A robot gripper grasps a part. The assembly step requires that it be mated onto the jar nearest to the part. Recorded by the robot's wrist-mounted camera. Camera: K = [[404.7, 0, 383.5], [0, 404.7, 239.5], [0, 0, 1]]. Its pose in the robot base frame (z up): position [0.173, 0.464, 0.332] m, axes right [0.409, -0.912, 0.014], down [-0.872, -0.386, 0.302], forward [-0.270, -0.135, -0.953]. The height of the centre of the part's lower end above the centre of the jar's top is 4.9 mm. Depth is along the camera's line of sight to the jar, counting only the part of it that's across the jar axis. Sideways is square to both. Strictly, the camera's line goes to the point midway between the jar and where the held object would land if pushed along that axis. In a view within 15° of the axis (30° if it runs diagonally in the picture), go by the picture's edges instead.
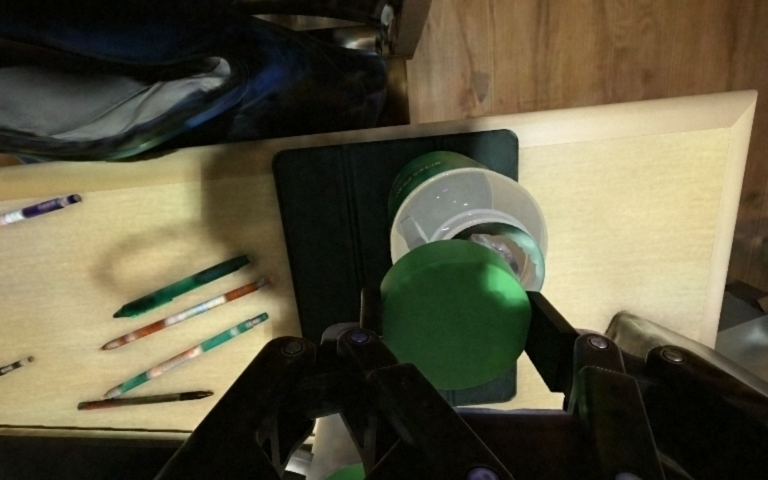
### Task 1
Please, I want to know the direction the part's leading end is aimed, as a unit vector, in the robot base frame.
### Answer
[0.07, 0.03, -1.00]
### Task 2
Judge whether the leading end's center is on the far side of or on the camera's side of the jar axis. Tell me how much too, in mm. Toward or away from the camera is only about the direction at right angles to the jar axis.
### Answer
1 mm to the far side
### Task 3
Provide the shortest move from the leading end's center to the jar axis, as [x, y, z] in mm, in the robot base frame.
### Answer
[16.8, -12.0, 0.0]
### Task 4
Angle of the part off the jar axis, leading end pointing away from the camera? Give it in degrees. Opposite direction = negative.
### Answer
-4
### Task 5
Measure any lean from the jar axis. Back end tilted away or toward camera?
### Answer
away
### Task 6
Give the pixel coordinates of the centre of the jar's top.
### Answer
(489, 277)
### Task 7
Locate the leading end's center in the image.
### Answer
(448, 304)
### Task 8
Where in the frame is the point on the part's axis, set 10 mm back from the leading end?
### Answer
(451, 317)
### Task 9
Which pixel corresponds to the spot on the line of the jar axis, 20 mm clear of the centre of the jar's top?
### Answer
(502, 297)
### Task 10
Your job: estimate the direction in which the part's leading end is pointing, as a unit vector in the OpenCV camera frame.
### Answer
[-0.01, -0.38, 0.93]
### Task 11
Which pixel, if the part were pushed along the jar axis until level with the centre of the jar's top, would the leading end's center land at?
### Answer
(446, 299)
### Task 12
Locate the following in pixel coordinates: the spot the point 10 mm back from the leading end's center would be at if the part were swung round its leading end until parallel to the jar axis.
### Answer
(452, 316)
